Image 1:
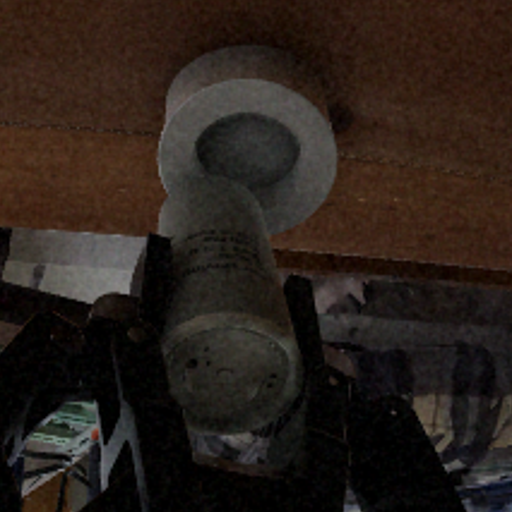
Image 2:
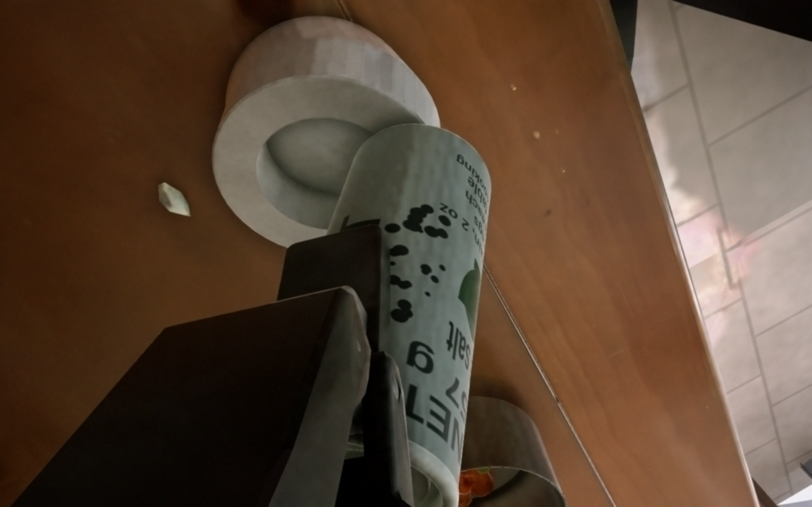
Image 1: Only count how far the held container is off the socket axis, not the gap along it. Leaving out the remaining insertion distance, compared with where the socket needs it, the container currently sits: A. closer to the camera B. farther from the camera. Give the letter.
B
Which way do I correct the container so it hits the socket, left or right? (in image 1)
right
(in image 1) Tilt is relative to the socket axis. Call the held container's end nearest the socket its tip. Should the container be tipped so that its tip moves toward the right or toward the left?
Its tip should move toward the right.
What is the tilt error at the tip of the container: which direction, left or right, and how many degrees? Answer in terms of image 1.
Left, 6°
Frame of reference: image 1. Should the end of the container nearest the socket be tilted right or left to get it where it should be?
right
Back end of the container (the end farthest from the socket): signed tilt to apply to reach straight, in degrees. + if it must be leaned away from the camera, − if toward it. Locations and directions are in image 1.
7°
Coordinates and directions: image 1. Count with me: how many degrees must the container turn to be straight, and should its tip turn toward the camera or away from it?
7 degrees, toward the camera.
